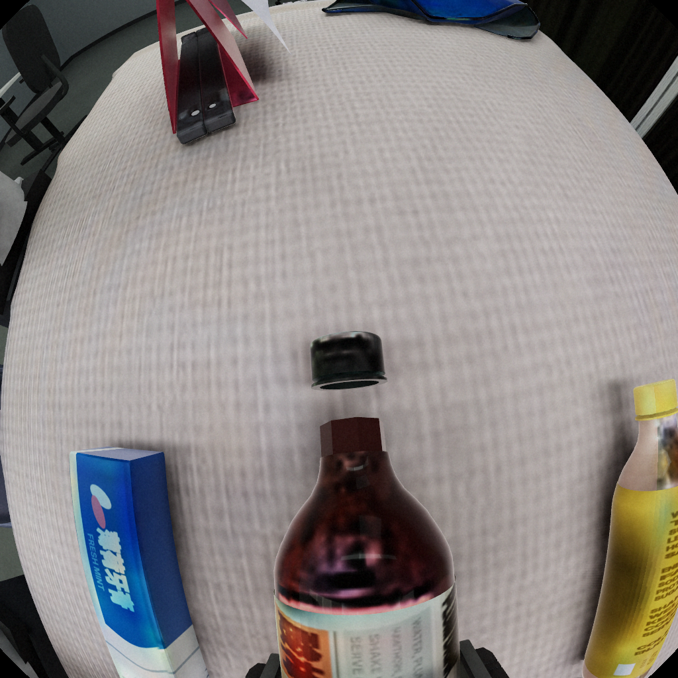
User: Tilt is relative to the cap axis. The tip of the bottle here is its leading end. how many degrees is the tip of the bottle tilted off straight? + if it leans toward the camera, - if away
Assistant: -13.6°

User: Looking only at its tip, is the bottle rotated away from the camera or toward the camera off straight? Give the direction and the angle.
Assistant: Away from the camera, 13.6°
